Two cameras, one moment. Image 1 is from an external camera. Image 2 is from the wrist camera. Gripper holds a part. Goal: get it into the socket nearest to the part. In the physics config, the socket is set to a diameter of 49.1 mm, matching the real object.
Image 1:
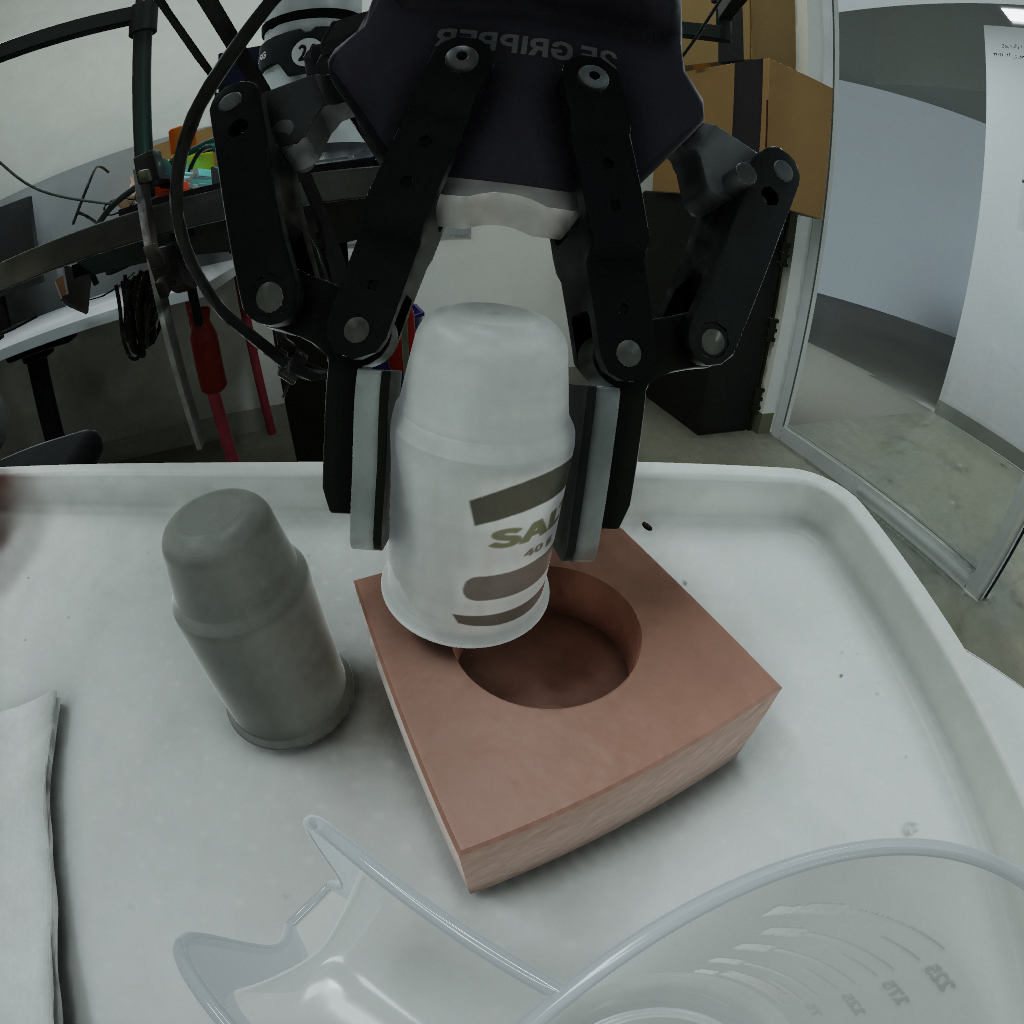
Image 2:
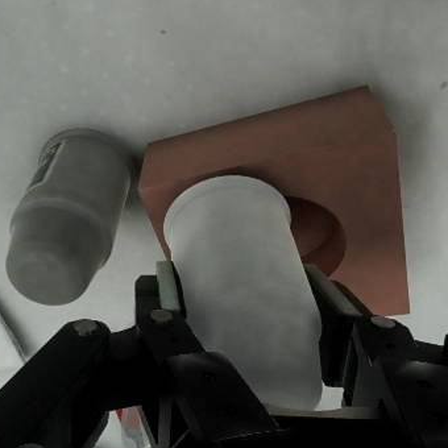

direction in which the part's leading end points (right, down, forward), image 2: [0.05, -0.62, 0.79]
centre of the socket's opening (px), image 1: (547, 628)
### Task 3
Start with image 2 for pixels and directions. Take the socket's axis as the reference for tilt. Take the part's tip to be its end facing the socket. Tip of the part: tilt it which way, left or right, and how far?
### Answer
6.2° to the right
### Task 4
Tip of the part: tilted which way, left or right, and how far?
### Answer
6.2° to the left
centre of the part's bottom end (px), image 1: (465, 586)
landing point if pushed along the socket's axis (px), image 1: (466, 597)
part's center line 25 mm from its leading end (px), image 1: (472, 511)
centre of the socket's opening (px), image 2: (275, 249)
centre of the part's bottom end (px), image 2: (225, 223)
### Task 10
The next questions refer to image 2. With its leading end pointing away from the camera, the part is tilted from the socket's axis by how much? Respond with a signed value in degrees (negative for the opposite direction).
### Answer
-3.0
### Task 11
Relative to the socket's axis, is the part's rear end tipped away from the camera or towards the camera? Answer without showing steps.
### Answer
away
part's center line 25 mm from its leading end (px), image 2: (235, 273)
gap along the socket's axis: 3.8 mm
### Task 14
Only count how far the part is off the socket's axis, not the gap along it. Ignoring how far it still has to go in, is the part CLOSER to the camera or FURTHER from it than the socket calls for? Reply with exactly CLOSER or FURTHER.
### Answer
CLOSER
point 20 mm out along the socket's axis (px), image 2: (281, 286)
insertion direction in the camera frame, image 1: [-0.01, 0.82, 0.57]
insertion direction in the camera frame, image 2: [0.17, -0.59, 0.79]
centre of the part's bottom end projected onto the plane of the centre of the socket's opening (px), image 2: (225, 217)
